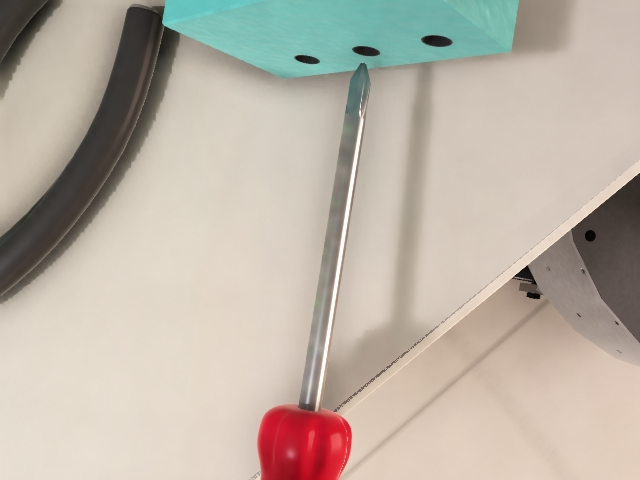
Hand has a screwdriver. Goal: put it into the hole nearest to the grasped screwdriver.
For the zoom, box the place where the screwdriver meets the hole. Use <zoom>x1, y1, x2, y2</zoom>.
<zoom>250, 40, 440, 230</zoom>
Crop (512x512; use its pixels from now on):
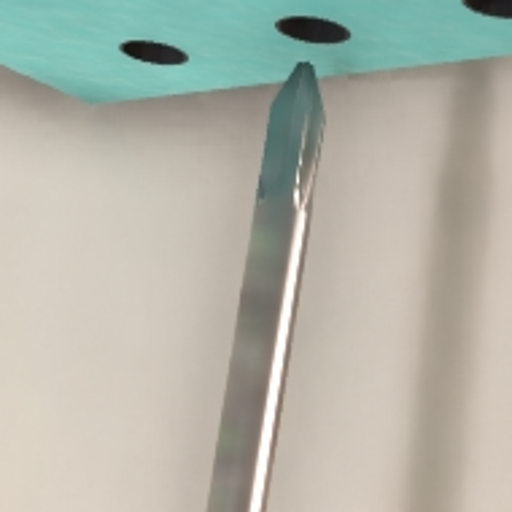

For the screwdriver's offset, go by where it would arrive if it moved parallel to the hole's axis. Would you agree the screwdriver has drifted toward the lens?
No

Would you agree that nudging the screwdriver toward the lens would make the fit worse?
No

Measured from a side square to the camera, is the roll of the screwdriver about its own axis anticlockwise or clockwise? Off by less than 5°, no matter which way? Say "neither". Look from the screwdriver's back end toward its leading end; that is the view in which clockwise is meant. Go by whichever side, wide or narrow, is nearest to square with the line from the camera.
Anticlockwise

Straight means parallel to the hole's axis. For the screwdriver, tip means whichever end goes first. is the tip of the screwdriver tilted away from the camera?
yes

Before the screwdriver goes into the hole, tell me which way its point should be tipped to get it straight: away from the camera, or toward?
Toward
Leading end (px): (306, 63)
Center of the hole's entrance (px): (312, 30)
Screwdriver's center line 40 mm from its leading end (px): (244, 452)
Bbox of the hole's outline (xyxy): [278, 17, 346, 42]
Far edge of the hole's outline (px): (311, 41)
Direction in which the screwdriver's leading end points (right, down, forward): [0.16, -0.98, 0.12]
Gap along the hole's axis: 2.8 mm
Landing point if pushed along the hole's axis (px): (310, 36)
